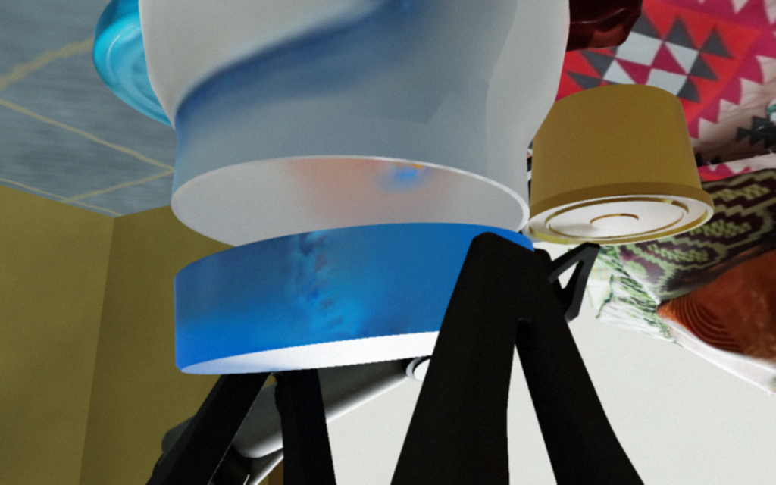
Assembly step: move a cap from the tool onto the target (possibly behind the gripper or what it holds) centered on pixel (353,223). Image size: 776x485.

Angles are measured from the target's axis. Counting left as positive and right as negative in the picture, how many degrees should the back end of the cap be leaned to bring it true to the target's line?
7°
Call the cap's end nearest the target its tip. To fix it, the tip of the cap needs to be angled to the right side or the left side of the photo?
It needs to be angled to the right side.
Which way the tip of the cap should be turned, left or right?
It should be turned to the right.
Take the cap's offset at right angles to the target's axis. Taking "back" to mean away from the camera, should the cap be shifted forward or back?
forward
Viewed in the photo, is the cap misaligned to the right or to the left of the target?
Right
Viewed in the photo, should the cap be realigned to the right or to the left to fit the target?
Left
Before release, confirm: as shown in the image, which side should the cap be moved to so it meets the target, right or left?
Left
